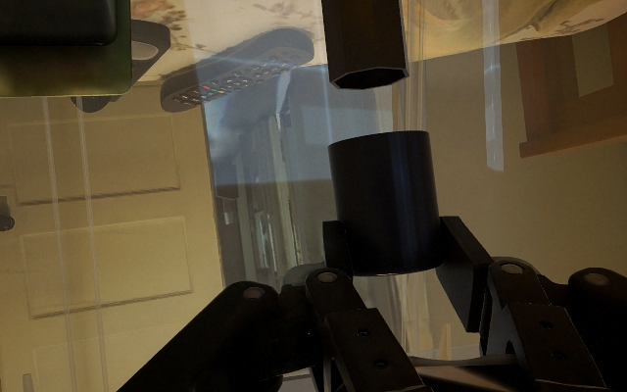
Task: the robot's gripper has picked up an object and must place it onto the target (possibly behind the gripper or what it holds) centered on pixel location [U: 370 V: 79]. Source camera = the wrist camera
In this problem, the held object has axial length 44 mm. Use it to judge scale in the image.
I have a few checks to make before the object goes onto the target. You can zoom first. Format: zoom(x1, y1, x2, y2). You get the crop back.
zoom(200, 0, 530, 330)
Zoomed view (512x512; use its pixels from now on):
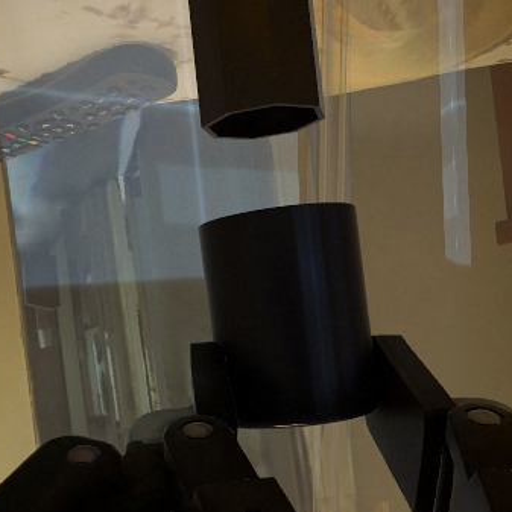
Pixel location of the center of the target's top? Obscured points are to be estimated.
x=263, y=123
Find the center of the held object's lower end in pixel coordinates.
x=275, y=218
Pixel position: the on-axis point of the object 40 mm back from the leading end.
x=298, y=399
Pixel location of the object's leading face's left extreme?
x=198, y=228
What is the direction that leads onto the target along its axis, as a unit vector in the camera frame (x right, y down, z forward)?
[-0.10, -0.99, 0.04]
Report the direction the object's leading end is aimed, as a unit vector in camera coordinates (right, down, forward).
[-0.12, -0.99, 0.03]
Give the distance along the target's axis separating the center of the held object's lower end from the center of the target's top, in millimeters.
23.0 mm
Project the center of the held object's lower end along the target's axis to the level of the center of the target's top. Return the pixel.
x=264, y=115
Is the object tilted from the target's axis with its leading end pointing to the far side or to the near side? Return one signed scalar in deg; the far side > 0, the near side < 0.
-1
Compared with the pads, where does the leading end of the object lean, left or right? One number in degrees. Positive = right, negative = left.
-5
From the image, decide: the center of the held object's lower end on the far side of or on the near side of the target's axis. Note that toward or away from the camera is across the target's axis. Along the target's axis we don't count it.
Near side
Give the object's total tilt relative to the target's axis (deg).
1°
